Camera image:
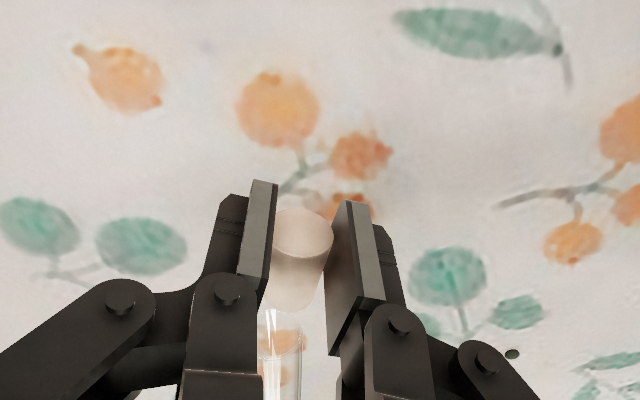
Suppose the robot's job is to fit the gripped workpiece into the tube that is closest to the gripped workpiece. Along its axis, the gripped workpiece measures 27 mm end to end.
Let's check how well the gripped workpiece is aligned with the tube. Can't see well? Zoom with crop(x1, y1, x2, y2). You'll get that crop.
crop(170, 190, 380, 400)
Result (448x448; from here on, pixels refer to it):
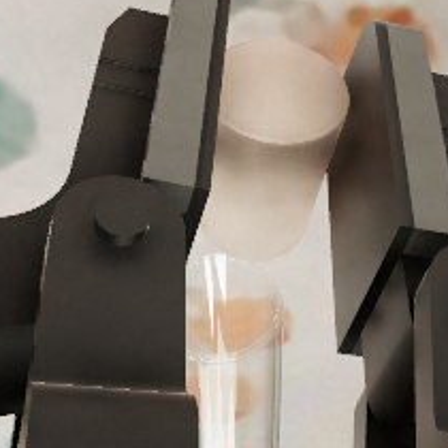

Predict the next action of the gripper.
Tilt the gripped workpiece's back end 6° left and 6° to the far side, pivoting on its leading end. Move the gripped workpiece 5.1 mm left and 7.4 mm to the near side. Then guide it straight in.
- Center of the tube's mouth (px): [217, 302]
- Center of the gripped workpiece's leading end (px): [252, 218]
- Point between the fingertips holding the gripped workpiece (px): [280, 90]
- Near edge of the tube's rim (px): [216, 353]
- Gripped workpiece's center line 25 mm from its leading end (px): [274, 98]
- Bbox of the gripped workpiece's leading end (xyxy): [196, 175, 306, 264]
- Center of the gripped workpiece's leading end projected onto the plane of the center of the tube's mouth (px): [251, 263]
